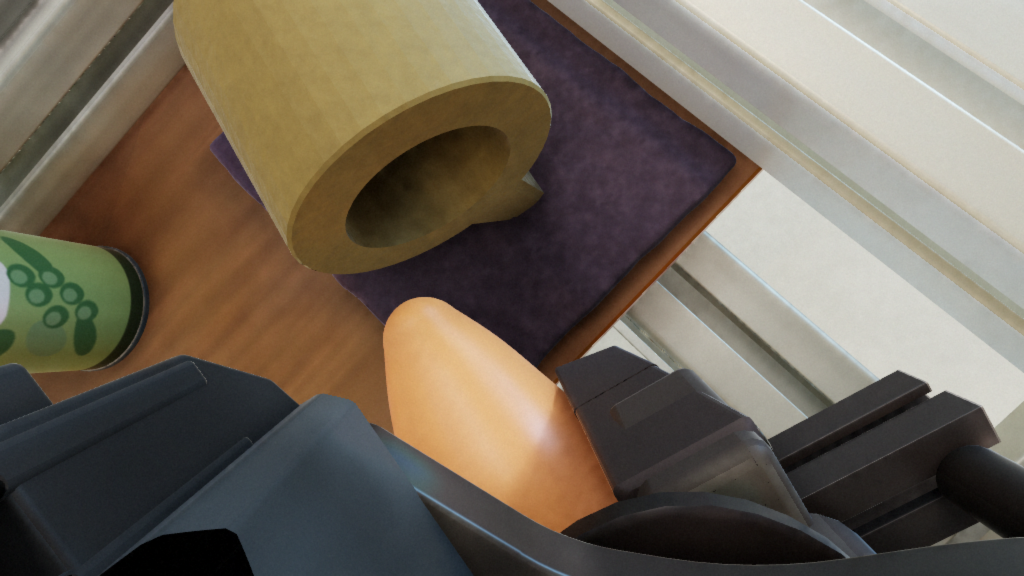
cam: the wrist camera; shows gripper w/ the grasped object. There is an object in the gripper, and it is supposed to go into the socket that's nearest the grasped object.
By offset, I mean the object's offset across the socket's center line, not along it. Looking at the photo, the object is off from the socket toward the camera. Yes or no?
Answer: Yes

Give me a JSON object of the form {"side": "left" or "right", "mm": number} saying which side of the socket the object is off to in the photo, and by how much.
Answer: {"side": "left", "mm": 15}

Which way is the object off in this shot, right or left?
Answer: It's off to the left.

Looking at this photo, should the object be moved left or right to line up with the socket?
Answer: It should be moved right.
